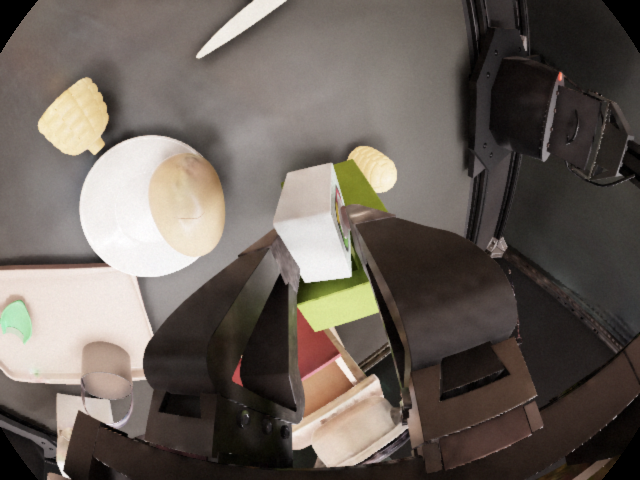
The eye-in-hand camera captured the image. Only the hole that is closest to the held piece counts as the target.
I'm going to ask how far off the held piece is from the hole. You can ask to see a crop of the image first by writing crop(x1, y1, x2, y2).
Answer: crop(260, 160, 430, 330)
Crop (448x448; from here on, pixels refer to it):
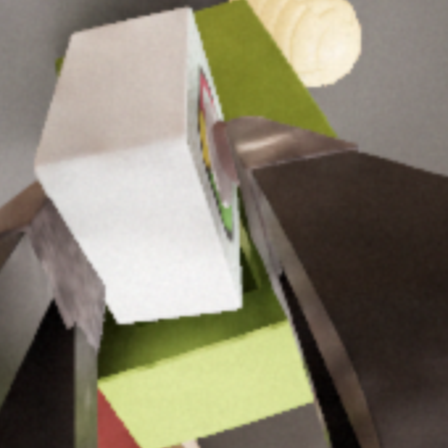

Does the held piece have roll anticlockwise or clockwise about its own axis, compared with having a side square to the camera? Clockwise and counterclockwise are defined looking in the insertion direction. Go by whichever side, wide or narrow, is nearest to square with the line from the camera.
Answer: Clockwise

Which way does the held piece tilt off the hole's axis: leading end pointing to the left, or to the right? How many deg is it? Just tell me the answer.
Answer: 1 degree right

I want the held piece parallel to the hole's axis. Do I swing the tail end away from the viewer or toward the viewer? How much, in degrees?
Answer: 1 degree toward

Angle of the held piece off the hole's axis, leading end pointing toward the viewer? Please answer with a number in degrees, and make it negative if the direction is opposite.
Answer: +1

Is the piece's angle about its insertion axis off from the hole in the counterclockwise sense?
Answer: No.

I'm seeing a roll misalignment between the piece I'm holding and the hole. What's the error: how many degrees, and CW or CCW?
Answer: 14° CW

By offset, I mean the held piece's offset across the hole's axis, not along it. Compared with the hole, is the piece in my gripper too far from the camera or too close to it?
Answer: It's too close to the camera.

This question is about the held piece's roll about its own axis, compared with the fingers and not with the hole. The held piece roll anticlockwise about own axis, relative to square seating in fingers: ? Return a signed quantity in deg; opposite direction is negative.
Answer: -7

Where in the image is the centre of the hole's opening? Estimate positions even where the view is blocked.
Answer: (178, 233)

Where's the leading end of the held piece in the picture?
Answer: (182, 240)

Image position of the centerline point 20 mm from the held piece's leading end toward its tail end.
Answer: (150, 158)

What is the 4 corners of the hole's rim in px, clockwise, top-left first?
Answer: (106, 190), (214, 154), (266, 286), (133, 328)

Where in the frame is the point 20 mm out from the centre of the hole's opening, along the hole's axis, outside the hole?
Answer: (149, 155)

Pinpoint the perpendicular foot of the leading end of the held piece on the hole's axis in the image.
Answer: (173, 220)

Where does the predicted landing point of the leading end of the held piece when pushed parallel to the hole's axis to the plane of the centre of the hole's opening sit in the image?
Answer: (187, 252)

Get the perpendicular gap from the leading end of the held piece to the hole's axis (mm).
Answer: 5.4
